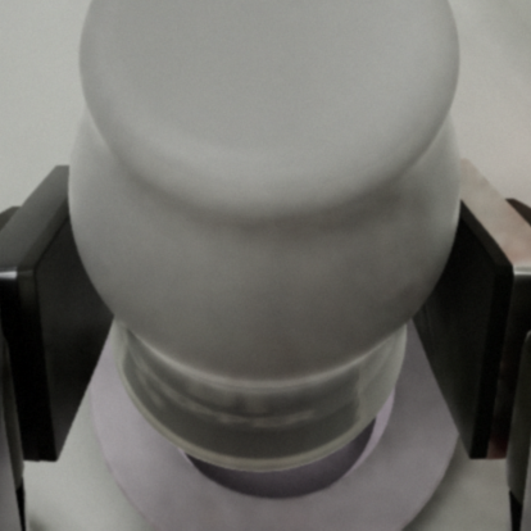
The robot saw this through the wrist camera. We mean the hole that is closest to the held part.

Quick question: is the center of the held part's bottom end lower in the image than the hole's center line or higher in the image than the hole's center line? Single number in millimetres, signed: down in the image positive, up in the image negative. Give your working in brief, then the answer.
Bottom at (256, 319), hole at (273, 370)
Gap along the axis ≈ 30.5 mm
Pushed straight in, it lands at (257, 359)
Its miss has a component of 11.0 px up in the image
Scale that way ≈ 5.24 px/mm
Offset = 11.0 / 5.24 = 2.1 mm
Answer: -2.1

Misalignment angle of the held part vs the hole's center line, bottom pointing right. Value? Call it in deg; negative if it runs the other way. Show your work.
Bottom at (256, 319)
50 mm back along its center line: (262, 156)
If it were straight, that would be at (253, 183)
The difference has a component of 9.7 px right
At about 10.76 px/mm, that's 9.7 / 10.76 = 0.9 mm
Its tail end leans asin(0.9 / 50) = 1° that way, so its bottom points left
Answer: -1

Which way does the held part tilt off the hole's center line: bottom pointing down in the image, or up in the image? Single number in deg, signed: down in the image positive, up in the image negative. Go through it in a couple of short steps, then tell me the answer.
Bottom at (256, 319)
50 mm back along its center line: (262, 156)
If it were straight, that would be at (253, 183)
The difference has a component of 26.9 px up in the image
At about 9.7 px/mm, that's 26.9 / 9.7 = 2.8 mm
Its tail end leans asin(2.8 / 50) = 3° that way, so its bottom points down in the image
Answer: 3
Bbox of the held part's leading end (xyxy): [111, 189, 403, 471]
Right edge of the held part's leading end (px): (403, 318)
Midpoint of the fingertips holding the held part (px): (257, 217)
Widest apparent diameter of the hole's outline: 244 px
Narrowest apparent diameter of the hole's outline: 239 px
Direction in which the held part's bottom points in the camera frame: [0.03, 0.42, 0.91]
